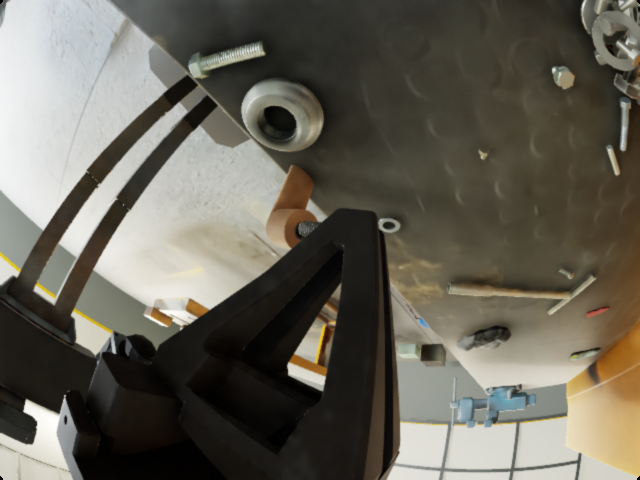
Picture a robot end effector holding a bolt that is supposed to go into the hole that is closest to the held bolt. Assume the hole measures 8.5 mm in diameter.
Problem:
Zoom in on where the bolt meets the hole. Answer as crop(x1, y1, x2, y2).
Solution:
crop(140, 120, 310, 290)
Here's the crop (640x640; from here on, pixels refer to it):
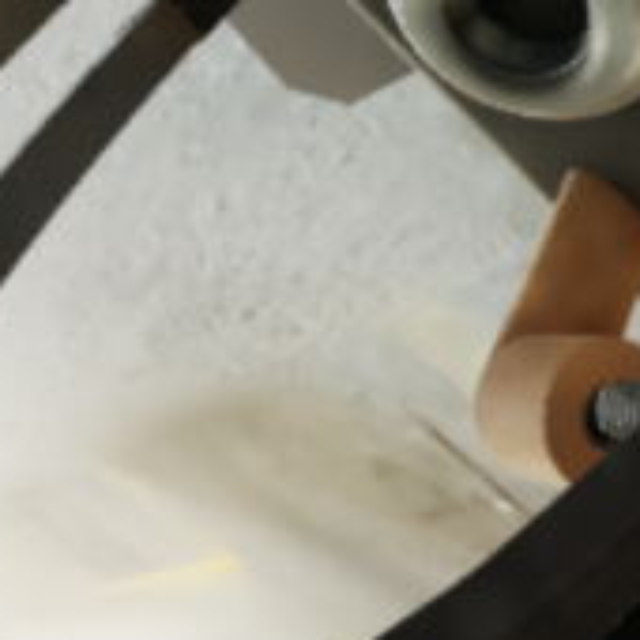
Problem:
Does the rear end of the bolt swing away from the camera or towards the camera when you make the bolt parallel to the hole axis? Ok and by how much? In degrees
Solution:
Unclear from this view: somewhere between 36.0 deg towards and 2.0 deg away. A closer look or another angle would help.
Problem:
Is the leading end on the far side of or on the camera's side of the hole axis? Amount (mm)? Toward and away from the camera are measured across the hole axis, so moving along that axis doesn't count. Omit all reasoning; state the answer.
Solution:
Camera's side, 23.1 mm
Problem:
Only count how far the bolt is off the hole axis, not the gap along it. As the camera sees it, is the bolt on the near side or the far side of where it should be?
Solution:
the near side
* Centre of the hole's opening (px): [612, 417]
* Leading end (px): [610, 407]
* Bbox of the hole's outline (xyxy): [586, 387, 636, 447]
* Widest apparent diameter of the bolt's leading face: 59 px
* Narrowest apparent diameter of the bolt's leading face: 34 px
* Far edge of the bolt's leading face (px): [626, 410]
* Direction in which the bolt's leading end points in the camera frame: [-0.85, -0.10, 0.52]
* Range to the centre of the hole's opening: 14.7 cm
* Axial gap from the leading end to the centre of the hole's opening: 33.6 mm
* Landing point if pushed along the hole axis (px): [468, 388]
